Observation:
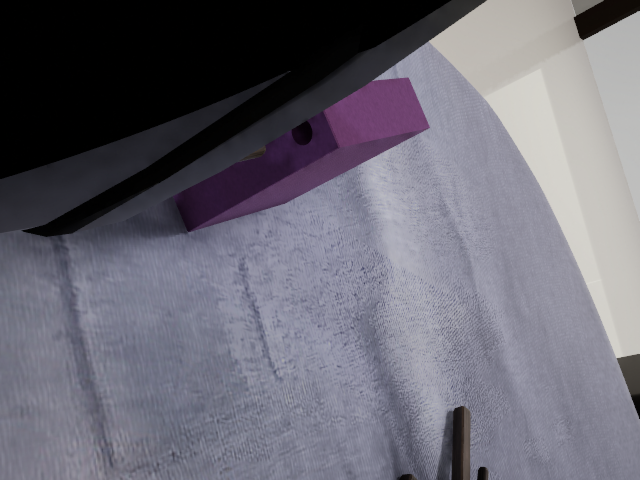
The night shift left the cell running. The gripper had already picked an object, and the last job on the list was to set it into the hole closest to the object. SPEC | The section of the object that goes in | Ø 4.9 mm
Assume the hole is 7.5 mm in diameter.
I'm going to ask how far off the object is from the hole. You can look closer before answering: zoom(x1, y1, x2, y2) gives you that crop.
zoom(230, 110, 330, 210)
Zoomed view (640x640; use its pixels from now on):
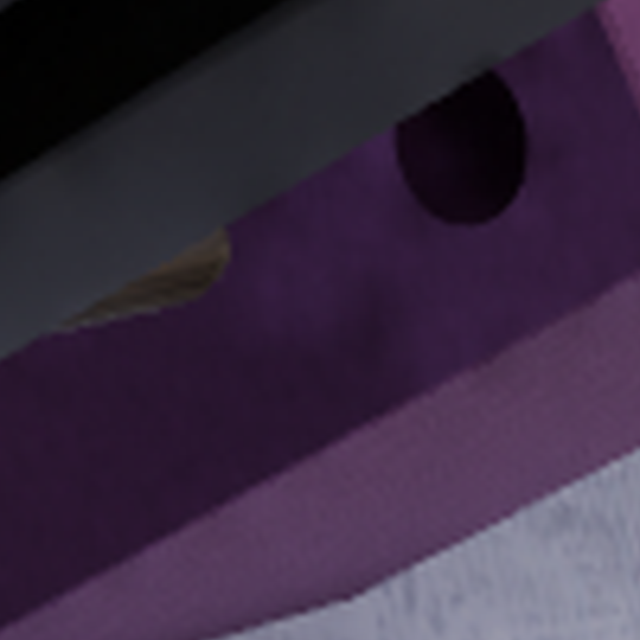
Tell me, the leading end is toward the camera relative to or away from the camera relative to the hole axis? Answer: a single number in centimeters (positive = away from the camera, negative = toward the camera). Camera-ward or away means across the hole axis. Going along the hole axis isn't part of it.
0.60
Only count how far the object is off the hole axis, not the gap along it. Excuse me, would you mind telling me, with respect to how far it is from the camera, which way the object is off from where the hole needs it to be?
Too far from the camera
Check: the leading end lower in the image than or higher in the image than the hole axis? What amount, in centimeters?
Lower, 0.24 cm
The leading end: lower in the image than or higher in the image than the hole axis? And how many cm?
Lower, 0.24 cm
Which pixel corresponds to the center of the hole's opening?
(459, 141)
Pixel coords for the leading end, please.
(204, 243)
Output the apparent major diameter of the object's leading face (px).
107 px
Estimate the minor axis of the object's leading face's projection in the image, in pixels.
69 px
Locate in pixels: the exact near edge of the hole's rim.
(526, 128)
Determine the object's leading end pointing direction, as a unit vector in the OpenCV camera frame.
[0.68, -0.25, 0.69]
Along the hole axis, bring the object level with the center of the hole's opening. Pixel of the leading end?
(368, 212)
